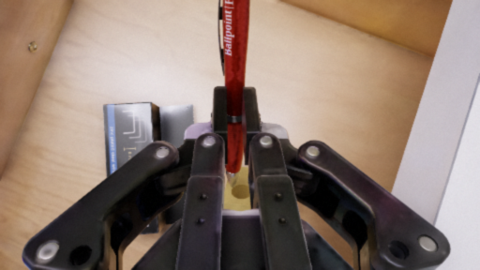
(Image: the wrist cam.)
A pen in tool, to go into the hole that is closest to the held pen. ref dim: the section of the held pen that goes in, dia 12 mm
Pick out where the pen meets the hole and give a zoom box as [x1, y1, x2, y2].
[170, 130, 270, 230]
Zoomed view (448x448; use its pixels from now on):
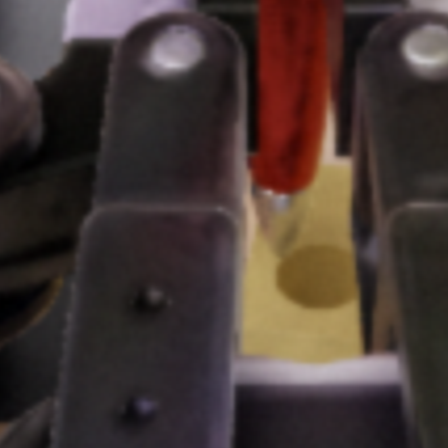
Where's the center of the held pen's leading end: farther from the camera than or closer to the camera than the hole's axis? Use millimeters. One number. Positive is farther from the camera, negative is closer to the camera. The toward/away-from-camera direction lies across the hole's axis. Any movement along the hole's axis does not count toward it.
3
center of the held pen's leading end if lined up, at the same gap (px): (321, 263)
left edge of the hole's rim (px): (274, 275)
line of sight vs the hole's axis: 47 deg
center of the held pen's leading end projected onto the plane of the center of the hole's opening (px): (282, 263)
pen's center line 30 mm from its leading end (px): (284, 86)
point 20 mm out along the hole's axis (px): (323, 168)
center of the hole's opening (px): (320, 276)
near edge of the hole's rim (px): (320, 309)
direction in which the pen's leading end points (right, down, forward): [-0.03, 0.83, 0.56]
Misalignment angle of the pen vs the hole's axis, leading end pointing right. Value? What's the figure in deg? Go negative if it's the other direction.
-1
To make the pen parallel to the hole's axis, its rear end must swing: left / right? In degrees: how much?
left, 1 deg
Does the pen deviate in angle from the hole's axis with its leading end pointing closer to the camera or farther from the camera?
farther
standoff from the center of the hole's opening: 3 mm
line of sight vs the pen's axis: 46 deg
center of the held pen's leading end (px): (282, 250)
